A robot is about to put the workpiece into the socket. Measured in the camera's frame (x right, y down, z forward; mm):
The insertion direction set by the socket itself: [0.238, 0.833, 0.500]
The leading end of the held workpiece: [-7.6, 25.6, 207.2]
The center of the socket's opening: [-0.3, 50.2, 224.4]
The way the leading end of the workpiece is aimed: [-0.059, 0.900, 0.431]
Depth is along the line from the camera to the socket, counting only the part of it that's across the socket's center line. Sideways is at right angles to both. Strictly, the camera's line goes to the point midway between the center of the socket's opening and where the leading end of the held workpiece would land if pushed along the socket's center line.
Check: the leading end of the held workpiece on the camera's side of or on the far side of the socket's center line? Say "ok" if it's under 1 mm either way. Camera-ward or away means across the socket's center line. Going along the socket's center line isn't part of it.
camera's side

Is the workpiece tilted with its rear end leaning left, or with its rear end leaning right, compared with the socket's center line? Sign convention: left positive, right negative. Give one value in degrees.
-18

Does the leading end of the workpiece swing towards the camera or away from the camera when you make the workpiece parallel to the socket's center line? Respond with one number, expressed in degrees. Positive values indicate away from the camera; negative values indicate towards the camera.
2
